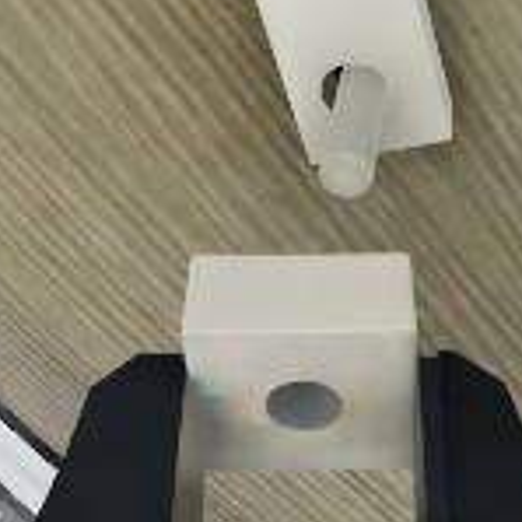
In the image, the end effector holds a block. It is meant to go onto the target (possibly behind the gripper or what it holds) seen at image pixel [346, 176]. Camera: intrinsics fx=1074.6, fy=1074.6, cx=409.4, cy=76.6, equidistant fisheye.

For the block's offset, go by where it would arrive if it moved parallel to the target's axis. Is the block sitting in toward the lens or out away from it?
out
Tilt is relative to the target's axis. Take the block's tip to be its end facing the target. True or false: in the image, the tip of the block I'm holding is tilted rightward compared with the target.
False
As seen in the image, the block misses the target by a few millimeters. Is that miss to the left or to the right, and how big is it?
To the left, 1.8 mm
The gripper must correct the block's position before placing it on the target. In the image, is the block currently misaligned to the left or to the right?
To the left
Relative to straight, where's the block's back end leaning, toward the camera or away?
It's leaning away from the camera.
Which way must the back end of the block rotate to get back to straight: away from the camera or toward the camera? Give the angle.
Toward the camera, 5°
